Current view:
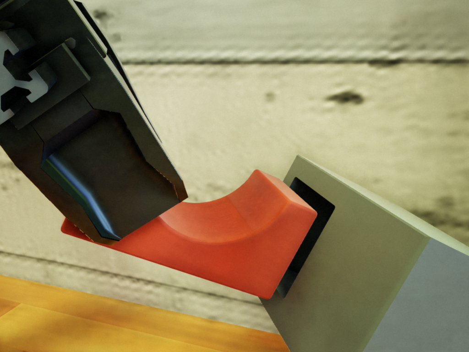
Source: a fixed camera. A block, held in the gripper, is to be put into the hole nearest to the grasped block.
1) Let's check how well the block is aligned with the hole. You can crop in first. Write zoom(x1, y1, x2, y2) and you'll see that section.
zoom(130, 72, 410, 352)
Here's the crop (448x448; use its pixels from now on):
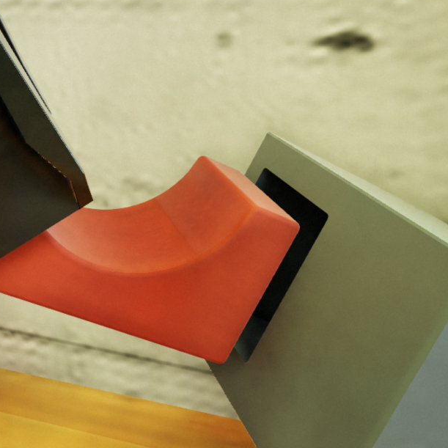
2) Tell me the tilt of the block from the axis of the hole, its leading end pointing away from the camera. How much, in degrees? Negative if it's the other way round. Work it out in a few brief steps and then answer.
If it were straight, the block would be seen about 63° from end-on
It's seen about 61° from end-on
Its rear end leans 63 - 61 = 2° toward the camera, so its leading end points away from the camera
Answer: 2
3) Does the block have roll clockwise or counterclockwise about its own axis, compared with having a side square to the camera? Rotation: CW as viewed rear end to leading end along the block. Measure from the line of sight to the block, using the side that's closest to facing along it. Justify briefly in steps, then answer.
Across its leading end, its midline runs from (198, 326) to (270, 196)
Square to the camera, that would run from (206, 333) to (261, 192)
So it's rolled about 15° clockwise
Answer: Clockwise
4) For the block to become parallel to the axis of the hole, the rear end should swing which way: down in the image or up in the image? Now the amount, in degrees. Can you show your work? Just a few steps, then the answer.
Leading end at (233, 262)
30 mm back along its center line: (95, 206)
If it were straight, that would be at (95, 202)
The difference has a component of 3.4 px down in the image
At about 5.66 px/mm, that's 3.4 / 5.66 = 0.6 mm
Its rear end leans asin(0.6 / 30) = 1° that way, so its leading end points up in the image
Answer: Up, 1°
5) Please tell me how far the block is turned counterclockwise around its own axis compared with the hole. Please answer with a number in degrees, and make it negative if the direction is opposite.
-1
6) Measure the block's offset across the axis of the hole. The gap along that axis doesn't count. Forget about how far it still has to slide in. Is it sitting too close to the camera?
No
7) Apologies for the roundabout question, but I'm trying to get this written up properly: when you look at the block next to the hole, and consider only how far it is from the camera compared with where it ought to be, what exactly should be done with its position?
Move it closer to the camera
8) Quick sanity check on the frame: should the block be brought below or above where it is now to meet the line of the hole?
Above
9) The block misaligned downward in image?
Yes
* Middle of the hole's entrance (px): (256, 257)
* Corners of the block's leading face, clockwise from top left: (242, 171), (303, 226), (224, 367), (177, 291)
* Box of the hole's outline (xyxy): [196, 166, 329, 364]
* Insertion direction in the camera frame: [0.85, 0.40, 0.34]
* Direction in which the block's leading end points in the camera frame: [0.85, 0.37, 0.37]
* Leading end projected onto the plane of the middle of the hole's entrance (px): (248, 268)
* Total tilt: 2°
